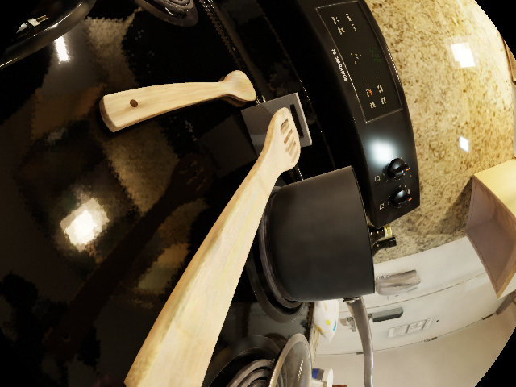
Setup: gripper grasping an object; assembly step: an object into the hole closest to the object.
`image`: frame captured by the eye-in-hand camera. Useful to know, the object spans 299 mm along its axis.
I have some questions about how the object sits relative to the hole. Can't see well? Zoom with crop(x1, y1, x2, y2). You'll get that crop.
crop(220, 70, 330, 180)
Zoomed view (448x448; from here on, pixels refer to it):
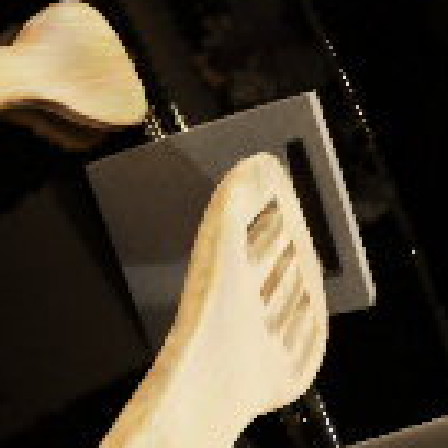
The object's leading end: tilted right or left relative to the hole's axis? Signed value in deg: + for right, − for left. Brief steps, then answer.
Leading end at [298, 228]
50 mm back along its center line: [272, 280]
If it were straight, that would be at [273, 265]
The difference has a component of 0.5 px left
At about 4.08 px/mm, that's 0.5 / 4.08 = 0.1 mm
Its tail end leans asin(0.1 / 50) = 0° that way
Answer: 0
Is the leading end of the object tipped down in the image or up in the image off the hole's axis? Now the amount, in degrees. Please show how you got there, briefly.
Leading end at [298, 228]
50 mm back along its center line: [272, 280]
If it were straight, that would be at [273, 265]
The difference has a component of 15.1 px down in the image
At about 3.95 px/mm, that's 15.1 / 3.95 = 3.8 mm
Its tail end leans asin(3.8 / 50) = 4° that way, so its leading end points up in the image
Answer: up, 4°
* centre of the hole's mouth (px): [309, 210]
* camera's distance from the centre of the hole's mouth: 26.8 cm
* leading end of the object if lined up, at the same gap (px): [302, 220]
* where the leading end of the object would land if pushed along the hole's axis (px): [305, 217]
